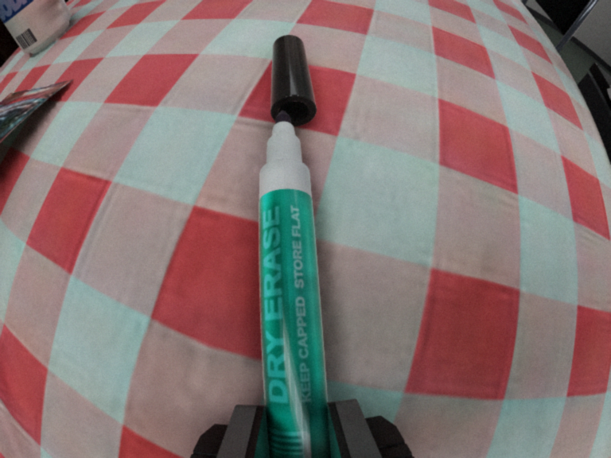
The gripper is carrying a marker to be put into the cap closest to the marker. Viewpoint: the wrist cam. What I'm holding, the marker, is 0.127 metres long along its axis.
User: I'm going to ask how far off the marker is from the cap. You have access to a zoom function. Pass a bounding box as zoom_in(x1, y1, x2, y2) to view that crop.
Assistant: zoom_in(220, 70, 340, 190)
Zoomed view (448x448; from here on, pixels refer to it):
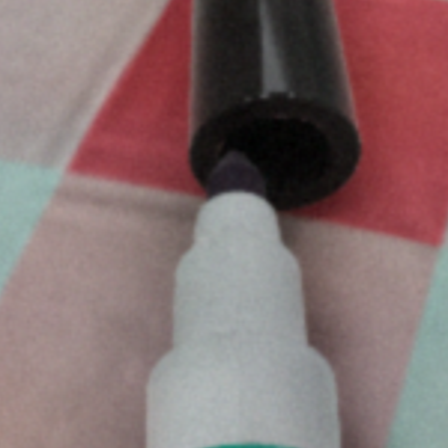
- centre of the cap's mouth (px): (275, 158)
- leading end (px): (234, 154)
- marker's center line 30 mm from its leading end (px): (242, 423)
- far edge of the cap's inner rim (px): (276, 196)
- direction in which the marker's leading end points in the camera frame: [-0.06, -0.92, 0.38]
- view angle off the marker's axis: 43 degrees
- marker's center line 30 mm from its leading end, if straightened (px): (249, 431)
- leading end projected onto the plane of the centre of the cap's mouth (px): (234, 147)
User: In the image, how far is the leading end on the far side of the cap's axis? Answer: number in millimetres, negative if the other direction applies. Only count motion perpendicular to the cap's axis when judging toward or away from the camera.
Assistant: -1.9
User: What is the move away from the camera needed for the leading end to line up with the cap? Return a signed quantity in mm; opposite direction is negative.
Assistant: 1.9
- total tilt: 3 degrees
